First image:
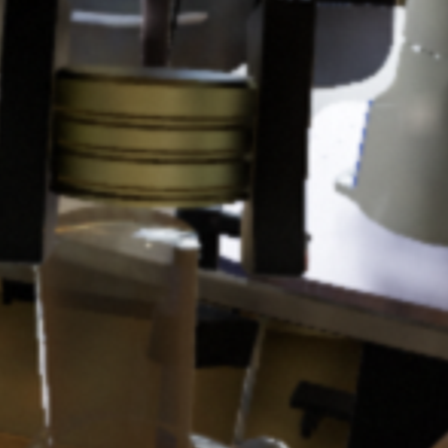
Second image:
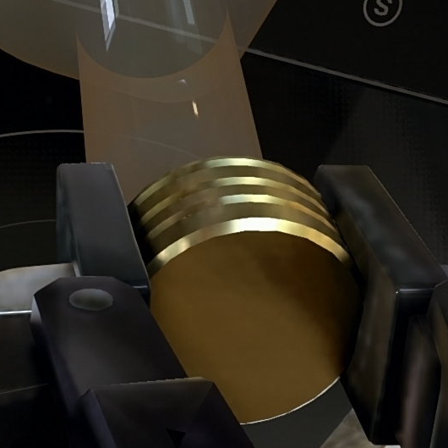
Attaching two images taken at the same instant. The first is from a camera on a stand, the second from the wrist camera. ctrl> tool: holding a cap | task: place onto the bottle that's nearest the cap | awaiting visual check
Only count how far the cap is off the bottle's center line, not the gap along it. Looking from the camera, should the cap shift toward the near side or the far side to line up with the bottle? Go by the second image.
Near side
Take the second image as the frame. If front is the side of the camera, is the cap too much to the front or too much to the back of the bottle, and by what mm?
Too much to the back, 2.0 mm.
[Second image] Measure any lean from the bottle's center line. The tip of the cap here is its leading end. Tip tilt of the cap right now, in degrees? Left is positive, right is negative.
+4°
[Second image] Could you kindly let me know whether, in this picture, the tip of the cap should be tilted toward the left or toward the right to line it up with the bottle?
The tip should be tilted toward the right.
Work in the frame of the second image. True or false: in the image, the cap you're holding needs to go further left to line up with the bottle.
True
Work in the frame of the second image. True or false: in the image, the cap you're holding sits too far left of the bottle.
False
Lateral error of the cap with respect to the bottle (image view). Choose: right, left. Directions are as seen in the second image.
Right
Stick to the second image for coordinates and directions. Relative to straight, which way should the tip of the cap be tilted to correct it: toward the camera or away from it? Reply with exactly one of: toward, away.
toward
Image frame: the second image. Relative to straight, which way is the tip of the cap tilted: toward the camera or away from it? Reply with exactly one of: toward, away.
away
